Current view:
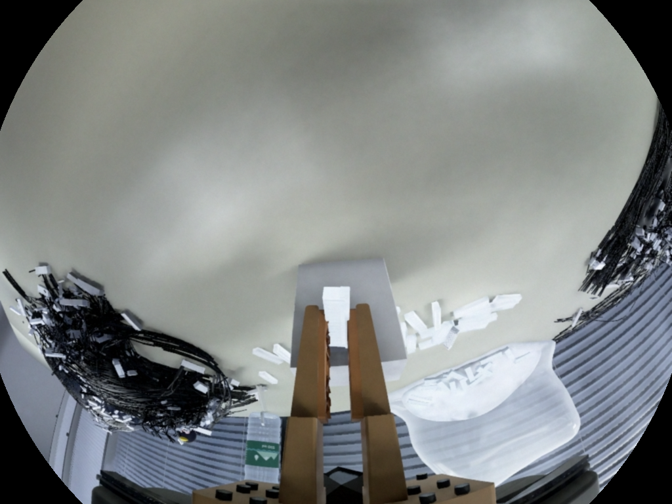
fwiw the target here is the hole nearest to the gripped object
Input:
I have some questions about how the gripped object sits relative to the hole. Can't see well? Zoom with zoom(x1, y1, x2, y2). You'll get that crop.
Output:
zoom(270, 270, 370, 370)
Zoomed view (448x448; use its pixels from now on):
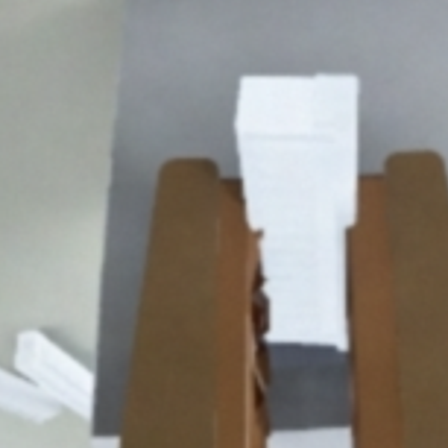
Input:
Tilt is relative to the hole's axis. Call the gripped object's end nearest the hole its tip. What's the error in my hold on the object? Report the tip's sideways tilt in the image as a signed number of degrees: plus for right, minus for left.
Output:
-2°
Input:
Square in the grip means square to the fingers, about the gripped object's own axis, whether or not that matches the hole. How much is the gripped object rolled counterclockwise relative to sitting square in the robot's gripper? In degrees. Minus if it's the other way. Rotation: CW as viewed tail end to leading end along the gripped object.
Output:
-5
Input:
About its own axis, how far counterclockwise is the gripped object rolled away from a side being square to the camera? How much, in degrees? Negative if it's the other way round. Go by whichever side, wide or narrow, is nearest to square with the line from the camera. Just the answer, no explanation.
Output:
-7
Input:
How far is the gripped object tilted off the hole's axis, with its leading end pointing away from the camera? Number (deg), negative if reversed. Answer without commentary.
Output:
1
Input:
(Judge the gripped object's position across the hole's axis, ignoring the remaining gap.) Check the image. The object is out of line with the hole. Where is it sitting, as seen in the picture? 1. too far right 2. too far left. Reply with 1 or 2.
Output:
1
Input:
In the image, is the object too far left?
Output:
No
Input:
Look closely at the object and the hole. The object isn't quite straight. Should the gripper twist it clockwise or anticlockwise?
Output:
anticlockwise
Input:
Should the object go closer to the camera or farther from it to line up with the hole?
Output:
Farther
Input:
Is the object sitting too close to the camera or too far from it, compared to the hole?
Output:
Too close
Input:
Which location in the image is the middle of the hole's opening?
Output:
(290,333)
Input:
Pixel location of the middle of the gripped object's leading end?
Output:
(310,325)
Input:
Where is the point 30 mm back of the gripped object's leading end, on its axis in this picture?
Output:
(297,112)
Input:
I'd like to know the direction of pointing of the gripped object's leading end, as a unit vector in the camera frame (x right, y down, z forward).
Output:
[0.04, 0.74, 0.67]
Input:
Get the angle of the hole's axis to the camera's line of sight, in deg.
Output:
27 degrees
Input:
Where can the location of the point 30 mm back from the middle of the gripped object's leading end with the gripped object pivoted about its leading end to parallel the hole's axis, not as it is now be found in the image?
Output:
(282,109)
